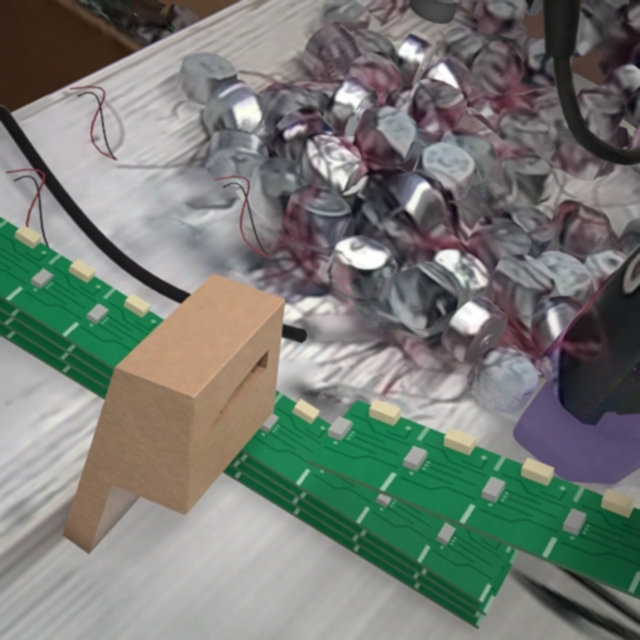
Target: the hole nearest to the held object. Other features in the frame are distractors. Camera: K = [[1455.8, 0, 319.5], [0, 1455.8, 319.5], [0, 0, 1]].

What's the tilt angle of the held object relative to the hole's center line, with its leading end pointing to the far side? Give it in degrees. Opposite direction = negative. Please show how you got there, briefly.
If it were straight, the held object would be seen about 74° from end-on
It's seen about 73° from end-on
Its back end leans 74 - 73 = 1° to the near side, so its leading end points to the far side
Final answer: +1
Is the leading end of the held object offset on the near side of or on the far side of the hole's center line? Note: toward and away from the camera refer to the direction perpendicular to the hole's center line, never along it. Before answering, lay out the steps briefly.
Leading end at (332, 427), hole at (240, 389)
Gap along the axis ≈ 30.3 mm
Pushed straight in, it lands at (234, 390)
Its miss has a component of 5.0 px to the near side
Scale that way ≈ 1.19 px/mm
Offset = 5.0 / 1.19 = 4.2 mm
Final answer: Near side
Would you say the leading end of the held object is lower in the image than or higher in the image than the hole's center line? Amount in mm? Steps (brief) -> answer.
Leading end at (332, 427), hole at (240, 389)
Gap along the axis ≈ 30.3 mm
Pushed straight in, it lands at (234, 390)
Its miss has a component of 2.8 px toward the bottom of the picture
Scale that way ≈ 3.58 px/mm
Offset = 2.8 / 3.58 = 0.8 mm
Final answer: Lower, 0.8 mm
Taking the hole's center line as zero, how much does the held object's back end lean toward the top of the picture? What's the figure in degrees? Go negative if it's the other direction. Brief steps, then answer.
Leading end at (332, 427)
50 mm back along its center line: (502, 494)
If it were straight, that would be at (504, 493)
The difference has a component of 1.8 px toward the bottom of the picture
At about 3.83 px/mm, that's 1.8 / 3.83 = 0.5 mm
Its back end leans asin(0.5 / 50) = 1° that way, so its leading end points toward the top of the picture
Final answer: -1
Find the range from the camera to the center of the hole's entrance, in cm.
41.1 cm
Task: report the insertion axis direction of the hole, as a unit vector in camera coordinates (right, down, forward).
[-0.90, -0.32, 0.30]
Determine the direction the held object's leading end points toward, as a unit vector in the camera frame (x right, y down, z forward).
[-0.89, -0.32, 0.33]
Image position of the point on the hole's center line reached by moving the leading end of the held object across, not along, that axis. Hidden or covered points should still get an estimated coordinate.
(337, 426)
